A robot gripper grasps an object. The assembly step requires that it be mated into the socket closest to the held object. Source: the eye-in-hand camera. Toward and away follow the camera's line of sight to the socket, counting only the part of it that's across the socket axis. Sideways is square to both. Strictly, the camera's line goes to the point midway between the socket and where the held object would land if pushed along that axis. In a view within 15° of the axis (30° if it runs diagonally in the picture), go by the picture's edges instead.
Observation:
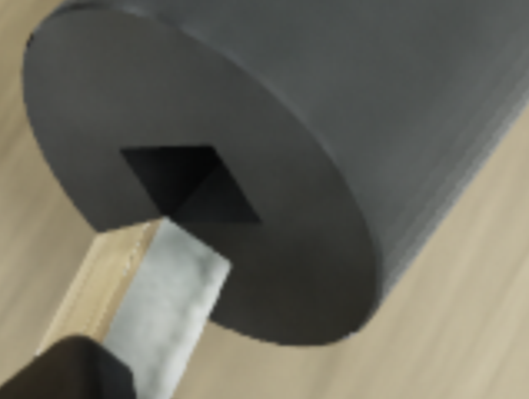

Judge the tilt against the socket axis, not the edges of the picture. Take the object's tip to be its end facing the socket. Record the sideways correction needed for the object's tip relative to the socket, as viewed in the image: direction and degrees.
Right, 15°
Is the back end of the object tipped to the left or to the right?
right
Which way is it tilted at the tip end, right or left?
left
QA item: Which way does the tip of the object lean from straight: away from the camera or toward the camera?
The tip leans 6° toward the camera.
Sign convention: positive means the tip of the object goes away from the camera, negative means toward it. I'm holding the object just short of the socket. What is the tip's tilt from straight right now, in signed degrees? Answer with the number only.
-6
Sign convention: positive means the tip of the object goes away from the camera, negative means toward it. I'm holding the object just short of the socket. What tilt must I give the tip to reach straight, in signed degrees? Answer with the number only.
6
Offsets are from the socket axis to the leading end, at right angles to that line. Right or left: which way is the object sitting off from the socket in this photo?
right
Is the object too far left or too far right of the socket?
right
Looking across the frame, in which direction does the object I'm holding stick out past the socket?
To the right.
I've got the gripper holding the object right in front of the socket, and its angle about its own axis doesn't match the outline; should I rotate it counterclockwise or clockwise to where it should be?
Rotate it 12° clockwise.
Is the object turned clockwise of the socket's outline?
No.
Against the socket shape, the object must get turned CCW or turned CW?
CW
